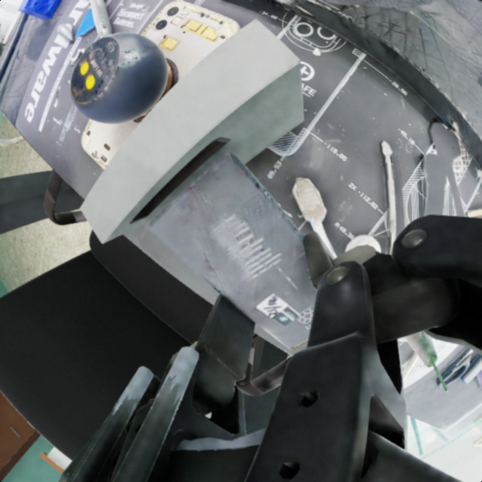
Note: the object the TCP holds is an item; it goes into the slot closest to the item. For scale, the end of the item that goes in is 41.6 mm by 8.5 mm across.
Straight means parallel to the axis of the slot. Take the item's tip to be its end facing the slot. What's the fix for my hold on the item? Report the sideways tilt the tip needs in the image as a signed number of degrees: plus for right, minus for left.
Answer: 7.6°
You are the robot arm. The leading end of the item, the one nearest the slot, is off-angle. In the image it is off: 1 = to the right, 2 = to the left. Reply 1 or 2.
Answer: 2
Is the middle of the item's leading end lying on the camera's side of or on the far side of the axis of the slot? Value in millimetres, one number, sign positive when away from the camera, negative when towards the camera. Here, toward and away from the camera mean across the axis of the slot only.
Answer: 0.4
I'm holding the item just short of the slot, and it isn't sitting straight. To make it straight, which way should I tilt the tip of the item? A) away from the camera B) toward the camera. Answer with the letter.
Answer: A
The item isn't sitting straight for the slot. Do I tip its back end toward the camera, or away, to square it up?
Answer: Toward
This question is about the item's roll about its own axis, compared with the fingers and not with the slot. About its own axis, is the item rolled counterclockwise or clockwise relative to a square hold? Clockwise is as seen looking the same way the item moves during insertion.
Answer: clockwise
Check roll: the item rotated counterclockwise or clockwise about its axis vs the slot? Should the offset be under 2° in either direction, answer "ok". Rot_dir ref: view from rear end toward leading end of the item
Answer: clockwise
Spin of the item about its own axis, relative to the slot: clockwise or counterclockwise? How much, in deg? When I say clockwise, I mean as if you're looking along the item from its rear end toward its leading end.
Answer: 12.0° clockwise
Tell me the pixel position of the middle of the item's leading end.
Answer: (185, 187)
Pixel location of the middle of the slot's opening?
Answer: (174, 183)
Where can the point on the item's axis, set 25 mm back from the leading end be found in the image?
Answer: (231, 236)
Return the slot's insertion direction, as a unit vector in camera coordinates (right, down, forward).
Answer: [-0.59, -0.80, -0.12]
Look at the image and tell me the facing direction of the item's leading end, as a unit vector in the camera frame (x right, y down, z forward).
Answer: [-0.65, -0.68, -0.33]
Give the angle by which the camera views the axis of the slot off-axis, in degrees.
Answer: 76.0
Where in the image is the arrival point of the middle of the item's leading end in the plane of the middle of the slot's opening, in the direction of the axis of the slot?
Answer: (179, 179)
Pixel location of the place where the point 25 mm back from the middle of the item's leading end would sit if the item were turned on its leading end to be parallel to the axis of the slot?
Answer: (226, 244)
